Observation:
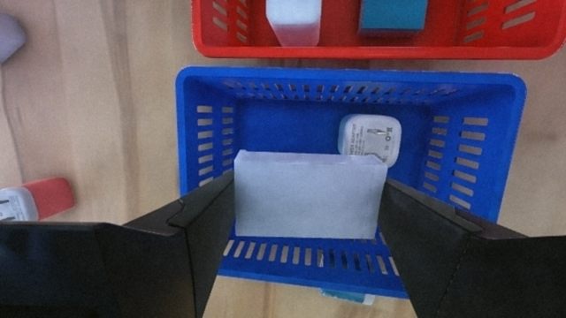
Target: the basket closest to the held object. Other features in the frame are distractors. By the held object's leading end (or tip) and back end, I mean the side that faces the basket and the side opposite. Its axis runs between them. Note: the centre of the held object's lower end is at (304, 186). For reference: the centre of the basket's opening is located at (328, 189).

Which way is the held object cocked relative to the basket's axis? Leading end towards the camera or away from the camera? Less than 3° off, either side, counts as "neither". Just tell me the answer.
Towards

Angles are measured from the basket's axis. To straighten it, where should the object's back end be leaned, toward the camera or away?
It should be leaned toward the camera.

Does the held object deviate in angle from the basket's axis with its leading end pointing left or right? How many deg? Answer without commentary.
7.9° left

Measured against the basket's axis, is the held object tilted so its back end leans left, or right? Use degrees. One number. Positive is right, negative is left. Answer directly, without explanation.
+7.9

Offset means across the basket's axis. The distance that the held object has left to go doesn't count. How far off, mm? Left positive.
10.8 mm

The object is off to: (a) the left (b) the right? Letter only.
a

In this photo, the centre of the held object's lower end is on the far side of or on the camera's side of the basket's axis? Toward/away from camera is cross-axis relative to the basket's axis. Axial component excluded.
Camera's side

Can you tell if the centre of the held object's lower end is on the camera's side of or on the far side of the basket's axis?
Camera's side
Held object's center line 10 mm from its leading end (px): (307, 197)
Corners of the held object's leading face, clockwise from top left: (239, 149), (374, 154), (362, 220), (240, 217)
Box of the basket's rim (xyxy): [181, 74, 519, 300]
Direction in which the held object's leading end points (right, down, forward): [-0.02, -0.32, 0.95]
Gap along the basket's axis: 7.3 mm
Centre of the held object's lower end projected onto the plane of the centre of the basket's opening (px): (305, 182)
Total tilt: 11.1°
